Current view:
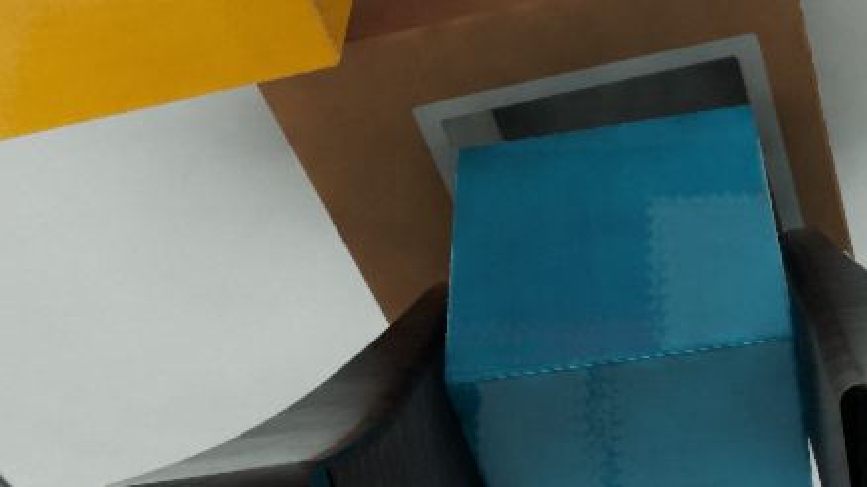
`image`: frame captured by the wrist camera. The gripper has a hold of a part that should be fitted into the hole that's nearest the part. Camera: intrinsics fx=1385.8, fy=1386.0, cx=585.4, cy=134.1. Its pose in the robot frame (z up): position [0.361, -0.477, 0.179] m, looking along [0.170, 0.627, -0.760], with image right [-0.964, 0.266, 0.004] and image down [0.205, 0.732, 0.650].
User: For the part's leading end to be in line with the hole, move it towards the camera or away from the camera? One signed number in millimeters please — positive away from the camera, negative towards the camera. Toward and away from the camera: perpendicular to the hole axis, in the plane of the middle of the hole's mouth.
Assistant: -3.5

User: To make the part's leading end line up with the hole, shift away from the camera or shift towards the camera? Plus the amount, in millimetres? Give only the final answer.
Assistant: towards, 3.5 mm

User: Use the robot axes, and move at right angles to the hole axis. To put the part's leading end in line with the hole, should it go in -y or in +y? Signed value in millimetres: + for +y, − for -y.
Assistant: -3.5

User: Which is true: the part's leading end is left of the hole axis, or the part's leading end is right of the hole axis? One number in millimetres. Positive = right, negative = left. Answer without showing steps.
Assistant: 0.1

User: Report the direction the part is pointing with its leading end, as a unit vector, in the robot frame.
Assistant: [0.02, -0.02, -1.00]

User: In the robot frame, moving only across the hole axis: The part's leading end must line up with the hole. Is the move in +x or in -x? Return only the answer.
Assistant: -x

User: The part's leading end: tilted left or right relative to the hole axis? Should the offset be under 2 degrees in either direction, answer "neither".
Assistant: neither

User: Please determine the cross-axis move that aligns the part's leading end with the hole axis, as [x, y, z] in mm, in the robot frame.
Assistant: [-0.7, -3.5, 0.0]

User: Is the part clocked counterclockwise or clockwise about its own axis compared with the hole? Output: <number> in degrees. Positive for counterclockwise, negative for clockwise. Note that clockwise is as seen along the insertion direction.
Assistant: -5

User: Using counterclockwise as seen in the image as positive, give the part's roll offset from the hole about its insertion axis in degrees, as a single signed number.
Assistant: -5

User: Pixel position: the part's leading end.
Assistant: (626, 227)

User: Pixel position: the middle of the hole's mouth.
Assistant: (624, 196)

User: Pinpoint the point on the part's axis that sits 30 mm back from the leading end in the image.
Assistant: (638, 400)

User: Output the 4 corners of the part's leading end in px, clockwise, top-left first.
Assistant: (456, 146), (752, 101), (777, 299), (517, 336)

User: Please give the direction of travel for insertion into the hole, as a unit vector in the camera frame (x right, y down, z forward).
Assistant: [0.00, -0.65, 0.76]

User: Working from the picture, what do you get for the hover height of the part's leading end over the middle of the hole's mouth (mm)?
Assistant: 2.5 mm

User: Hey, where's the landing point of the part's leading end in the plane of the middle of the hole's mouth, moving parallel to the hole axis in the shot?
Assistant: (625, 215)

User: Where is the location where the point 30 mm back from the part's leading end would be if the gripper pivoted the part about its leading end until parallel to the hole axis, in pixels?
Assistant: (632, 397)
